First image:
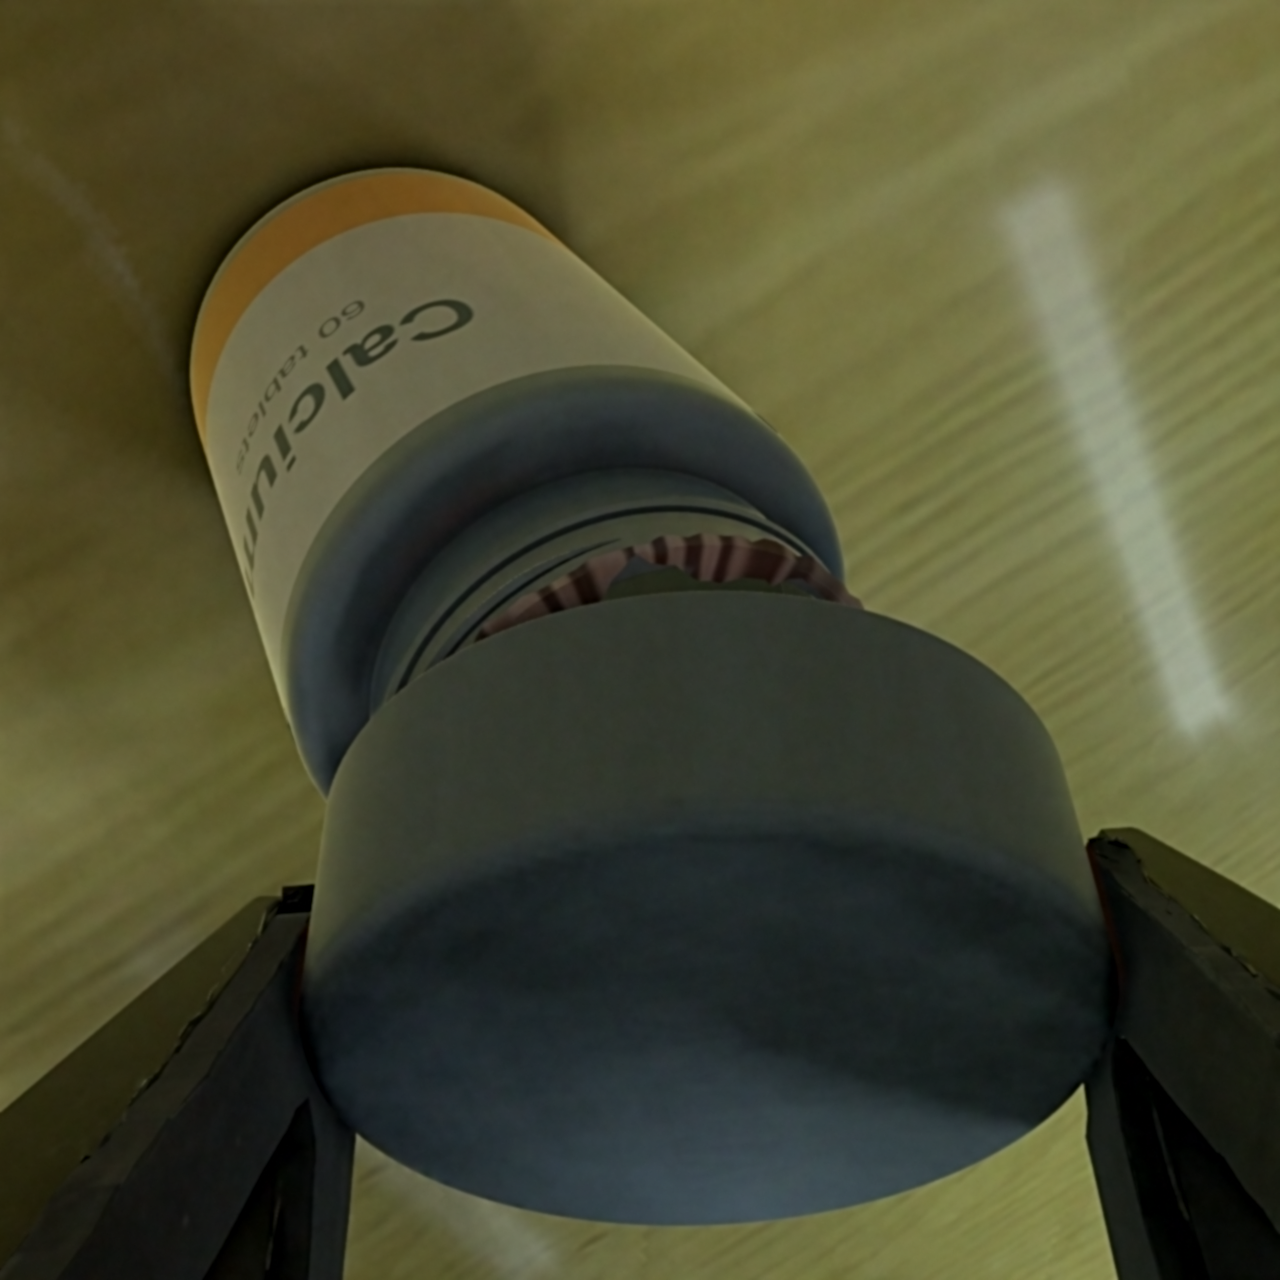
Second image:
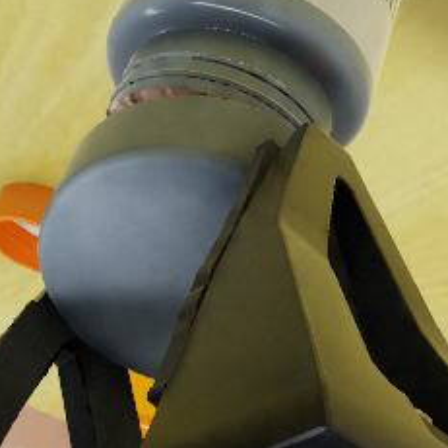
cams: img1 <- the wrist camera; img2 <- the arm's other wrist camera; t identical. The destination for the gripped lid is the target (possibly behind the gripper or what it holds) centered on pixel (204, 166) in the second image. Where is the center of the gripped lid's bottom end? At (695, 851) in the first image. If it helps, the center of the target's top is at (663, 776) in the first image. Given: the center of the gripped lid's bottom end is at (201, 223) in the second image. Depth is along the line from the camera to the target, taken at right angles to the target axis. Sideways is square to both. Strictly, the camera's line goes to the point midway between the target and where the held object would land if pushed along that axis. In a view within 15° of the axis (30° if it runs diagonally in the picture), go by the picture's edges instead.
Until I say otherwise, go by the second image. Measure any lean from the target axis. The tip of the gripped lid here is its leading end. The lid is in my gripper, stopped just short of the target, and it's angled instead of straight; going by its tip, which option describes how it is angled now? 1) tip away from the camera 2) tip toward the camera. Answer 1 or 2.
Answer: 1
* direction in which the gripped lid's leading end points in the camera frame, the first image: [-0.02, -0.71, 0.70]
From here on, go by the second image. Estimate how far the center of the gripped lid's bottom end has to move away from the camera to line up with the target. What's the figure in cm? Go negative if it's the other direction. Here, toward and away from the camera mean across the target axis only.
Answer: 0.04
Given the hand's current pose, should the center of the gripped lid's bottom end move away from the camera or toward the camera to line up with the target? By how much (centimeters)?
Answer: away, 0.04 cm
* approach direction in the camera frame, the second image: [0.31, -0.86, 0.41]
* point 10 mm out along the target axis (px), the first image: (715, 855)
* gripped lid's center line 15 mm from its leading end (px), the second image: (185, 278)
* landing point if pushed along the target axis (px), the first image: (638, 761)
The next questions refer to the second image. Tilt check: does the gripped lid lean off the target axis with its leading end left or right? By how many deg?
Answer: left, 0.9°
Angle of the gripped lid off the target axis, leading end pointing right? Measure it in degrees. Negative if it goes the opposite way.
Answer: -0.9
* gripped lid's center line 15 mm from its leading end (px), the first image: (707, 1048)
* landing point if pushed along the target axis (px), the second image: (219, 170)
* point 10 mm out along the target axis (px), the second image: (188, 213)
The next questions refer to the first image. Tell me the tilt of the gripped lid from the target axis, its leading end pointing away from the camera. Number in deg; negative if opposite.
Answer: -4.9
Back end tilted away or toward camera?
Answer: away
